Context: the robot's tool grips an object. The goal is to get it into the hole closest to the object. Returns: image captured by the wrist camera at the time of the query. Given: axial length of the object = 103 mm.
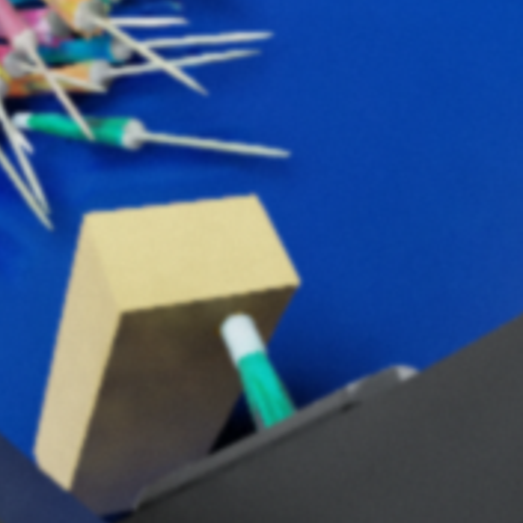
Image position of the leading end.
(234, 320)
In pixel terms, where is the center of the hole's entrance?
(234, 324)
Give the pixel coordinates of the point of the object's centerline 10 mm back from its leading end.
(255, 370)
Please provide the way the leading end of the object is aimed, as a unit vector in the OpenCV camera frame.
[-0.32, -0.67, 0.67]
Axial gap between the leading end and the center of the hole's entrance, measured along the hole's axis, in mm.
2 mm
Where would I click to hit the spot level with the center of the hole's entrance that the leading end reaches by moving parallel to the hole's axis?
(230, 311)
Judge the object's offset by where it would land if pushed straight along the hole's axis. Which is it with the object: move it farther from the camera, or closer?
Move it farther from the camera, 5 mm.
